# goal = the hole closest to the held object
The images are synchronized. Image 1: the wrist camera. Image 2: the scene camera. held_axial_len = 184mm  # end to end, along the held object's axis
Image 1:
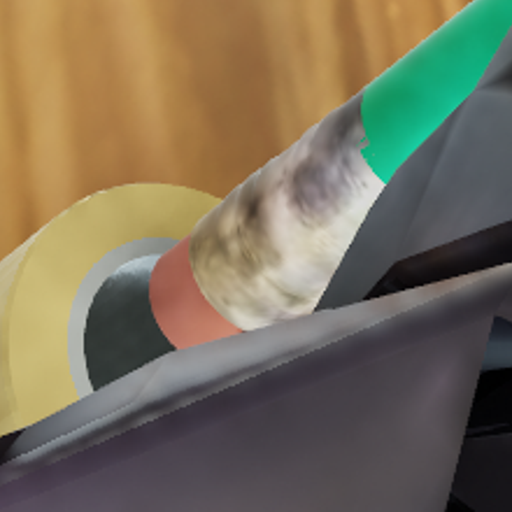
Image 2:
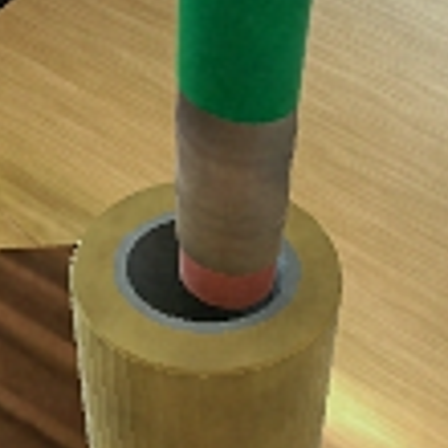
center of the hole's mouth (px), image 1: (181, 362)
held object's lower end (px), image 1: (194, 311)
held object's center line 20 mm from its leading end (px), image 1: (361, 179)
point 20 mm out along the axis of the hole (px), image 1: (327, 263)
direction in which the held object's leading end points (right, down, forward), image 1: [-0.60, 0.57, 0.56]
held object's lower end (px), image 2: (226, 278)
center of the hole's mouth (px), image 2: (206, 266)
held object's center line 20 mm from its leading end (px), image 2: (238, 131)
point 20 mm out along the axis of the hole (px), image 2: (210, 97)
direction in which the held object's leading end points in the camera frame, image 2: [-0.17, 0.58, 0.79]
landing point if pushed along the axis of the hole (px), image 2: (226, 287)
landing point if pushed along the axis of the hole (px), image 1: (186, 317)
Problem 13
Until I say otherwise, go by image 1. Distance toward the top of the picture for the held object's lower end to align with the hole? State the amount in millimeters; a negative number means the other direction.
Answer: -2.3
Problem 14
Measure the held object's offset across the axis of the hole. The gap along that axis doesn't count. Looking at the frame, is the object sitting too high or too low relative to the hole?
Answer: Too high
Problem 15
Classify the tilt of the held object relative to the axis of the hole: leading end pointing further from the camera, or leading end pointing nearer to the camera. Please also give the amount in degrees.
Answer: 8 deg nearer
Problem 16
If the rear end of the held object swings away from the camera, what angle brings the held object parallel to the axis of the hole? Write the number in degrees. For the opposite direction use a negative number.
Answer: -8
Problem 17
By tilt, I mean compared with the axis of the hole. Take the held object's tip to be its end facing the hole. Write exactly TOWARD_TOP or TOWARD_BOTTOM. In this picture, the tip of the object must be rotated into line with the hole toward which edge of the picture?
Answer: TOWARD_TOP
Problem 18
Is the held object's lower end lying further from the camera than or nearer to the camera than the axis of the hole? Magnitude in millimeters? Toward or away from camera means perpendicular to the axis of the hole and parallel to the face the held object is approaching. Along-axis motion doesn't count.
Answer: 2.4 mm further
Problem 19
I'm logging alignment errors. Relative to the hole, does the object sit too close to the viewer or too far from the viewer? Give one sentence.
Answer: It sits too far from the viewer.
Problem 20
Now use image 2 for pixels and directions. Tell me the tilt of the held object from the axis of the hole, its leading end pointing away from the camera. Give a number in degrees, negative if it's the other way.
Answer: 8
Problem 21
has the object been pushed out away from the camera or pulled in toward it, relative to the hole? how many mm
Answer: pulled in toward the camera, 2.7 mm
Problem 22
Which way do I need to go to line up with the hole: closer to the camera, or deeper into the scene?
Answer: Deeper into the scene.
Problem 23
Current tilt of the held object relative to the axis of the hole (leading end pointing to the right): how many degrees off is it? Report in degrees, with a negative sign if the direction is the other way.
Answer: -1
